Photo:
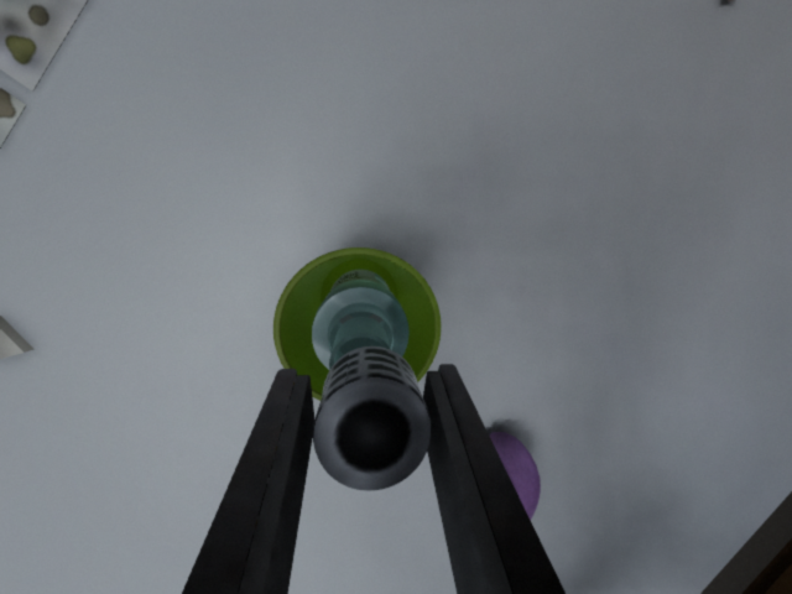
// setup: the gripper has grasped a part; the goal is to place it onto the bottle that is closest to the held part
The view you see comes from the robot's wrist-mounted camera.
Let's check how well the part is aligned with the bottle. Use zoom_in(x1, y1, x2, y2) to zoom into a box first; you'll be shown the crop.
zoom_in(250, 290, 450, 490)
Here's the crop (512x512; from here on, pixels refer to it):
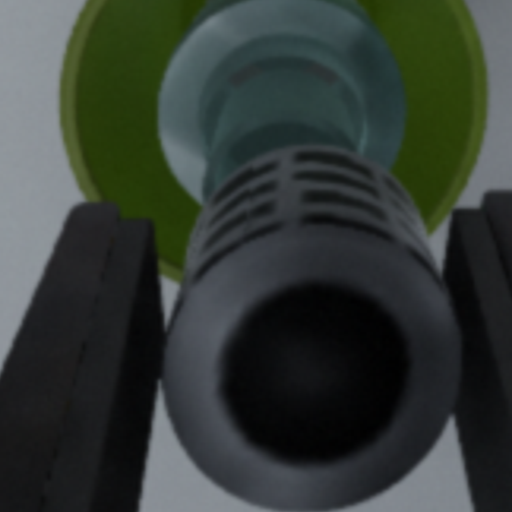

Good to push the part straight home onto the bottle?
Not yet. Tilt the part's back end 6 degrees away from the viewer, pivoting on its leading end. Shift the part 2.2 mm to the left and 5.9 mm toward the viewer. Then slide it straight on.

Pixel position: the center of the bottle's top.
(285,189)

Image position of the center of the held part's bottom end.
(309,262)

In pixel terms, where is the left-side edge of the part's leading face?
(187,274)

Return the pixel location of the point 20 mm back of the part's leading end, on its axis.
(315,353)

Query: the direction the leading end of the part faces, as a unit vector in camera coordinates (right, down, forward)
[-0.11, -0.06, 0.99]

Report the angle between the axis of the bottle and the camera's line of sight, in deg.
23 degrees

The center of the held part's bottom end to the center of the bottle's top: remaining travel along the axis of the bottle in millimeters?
7.5 mm

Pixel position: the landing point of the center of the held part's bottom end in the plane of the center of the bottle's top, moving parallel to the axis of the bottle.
(307,232)

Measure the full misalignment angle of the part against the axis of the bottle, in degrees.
6 degrees
